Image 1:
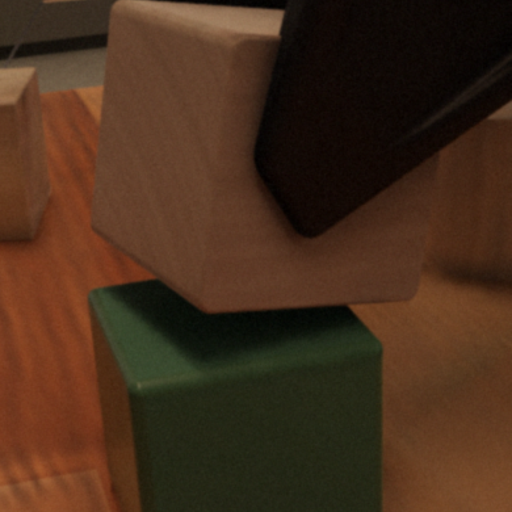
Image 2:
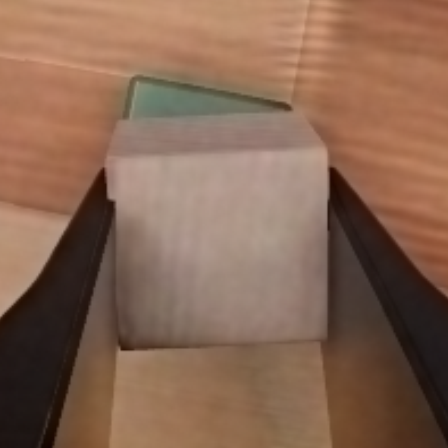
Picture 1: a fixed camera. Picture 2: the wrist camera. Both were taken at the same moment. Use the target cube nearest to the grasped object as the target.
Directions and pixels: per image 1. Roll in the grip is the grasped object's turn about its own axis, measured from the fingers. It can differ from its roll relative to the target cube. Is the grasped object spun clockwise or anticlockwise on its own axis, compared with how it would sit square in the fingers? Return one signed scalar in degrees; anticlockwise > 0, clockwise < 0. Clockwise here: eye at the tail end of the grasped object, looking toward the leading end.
2
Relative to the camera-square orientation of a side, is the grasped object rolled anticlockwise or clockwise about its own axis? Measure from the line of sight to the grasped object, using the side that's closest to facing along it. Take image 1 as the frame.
Anticlockwise
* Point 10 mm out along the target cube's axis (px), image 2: [196, 175]
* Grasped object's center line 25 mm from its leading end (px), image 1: [275, 61]
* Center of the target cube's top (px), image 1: [225, 312]
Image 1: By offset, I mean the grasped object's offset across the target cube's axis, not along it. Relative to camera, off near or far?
Far
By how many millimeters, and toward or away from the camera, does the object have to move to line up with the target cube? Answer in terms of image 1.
4.3 mm toward the camera.
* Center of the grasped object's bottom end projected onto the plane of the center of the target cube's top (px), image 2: [212, 199]
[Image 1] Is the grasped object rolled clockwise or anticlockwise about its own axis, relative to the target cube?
Anticlockwise
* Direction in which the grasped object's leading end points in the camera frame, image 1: [-0.11, 0.95, 0.30]
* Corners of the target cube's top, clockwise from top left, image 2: [130, 72], [295, 103], [262, 274], [98, 242]
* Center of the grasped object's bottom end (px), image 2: [212, 200]
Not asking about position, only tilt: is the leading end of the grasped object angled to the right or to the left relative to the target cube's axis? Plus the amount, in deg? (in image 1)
Left, 10°
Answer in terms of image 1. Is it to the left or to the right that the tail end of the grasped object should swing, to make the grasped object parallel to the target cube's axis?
Left
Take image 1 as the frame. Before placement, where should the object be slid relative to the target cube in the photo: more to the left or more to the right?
It should be slid more to the left.
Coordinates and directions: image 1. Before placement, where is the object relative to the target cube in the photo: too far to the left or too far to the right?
It's too far to the right.
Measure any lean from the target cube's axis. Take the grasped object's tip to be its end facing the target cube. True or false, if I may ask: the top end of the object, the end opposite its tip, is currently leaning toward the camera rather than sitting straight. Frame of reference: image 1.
False
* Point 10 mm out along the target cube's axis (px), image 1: [220, 235]
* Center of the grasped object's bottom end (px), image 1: [246, 266]
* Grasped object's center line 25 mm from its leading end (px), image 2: [219, 247]
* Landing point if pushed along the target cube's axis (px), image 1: [247, 296]
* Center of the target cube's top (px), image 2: [196, 173]
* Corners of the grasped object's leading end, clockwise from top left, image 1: [88, 234], [282, 229], [417, 301], [198, 315]
